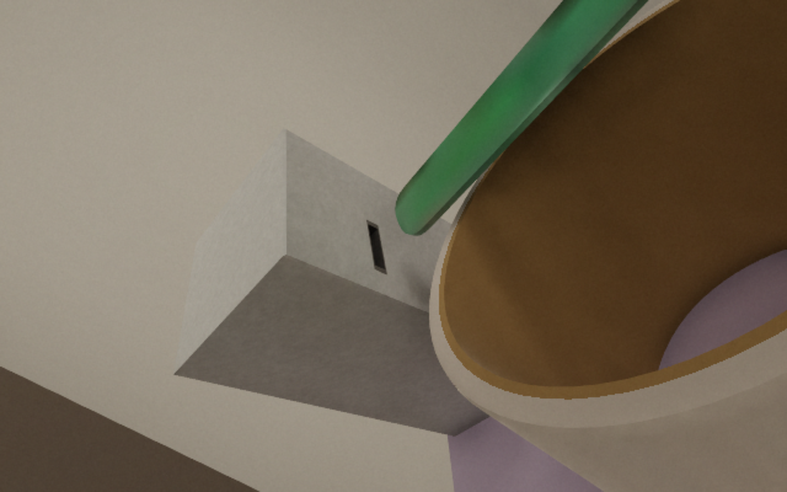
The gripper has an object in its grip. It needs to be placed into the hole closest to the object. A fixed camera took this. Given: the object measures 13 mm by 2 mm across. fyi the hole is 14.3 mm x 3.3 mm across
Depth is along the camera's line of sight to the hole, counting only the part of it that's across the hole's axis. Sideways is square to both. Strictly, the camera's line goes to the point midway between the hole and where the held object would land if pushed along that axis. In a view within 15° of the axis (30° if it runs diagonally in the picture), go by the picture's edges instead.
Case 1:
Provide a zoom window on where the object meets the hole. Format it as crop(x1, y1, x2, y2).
crop(300, 60, 540, 300)
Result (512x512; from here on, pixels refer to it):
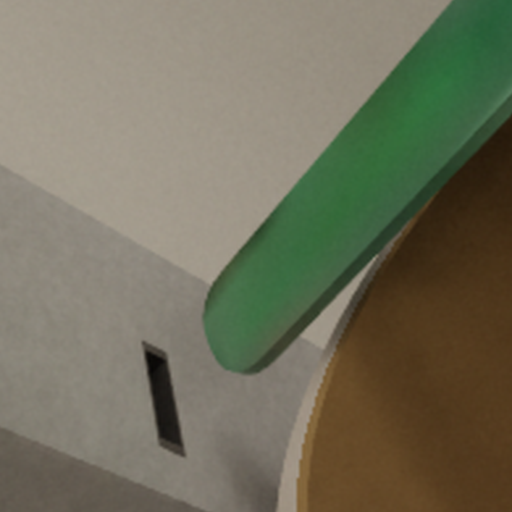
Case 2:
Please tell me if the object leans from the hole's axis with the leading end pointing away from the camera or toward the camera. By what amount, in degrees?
4.5 degrees away
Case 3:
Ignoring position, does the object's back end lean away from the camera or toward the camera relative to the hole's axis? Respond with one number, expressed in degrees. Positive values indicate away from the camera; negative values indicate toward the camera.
-4.5
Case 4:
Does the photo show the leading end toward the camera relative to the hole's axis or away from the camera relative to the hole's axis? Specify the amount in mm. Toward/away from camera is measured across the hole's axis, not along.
0.5 mm away
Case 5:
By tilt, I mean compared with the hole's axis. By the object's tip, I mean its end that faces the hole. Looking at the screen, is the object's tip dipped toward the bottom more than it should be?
Yes
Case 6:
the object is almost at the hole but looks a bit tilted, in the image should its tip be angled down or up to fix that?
its tip should be angled up.
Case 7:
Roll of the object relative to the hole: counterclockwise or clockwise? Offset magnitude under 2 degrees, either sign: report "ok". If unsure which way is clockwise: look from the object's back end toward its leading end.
counterclockwise
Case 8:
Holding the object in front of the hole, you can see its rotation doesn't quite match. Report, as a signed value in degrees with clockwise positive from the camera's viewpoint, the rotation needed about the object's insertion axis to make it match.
+12.9 degrees
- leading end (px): (216, 349)
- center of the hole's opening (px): (162, 396)
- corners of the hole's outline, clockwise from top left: (145, 349), (165, 359), (182, 447), (159, 437)
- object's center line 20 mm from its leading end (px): (328, 225)
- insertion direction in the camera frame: [-0.65, 0.59, 0.48]
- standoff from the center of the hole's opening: 9.2 mm
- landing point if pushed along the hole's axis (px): (165, 396)
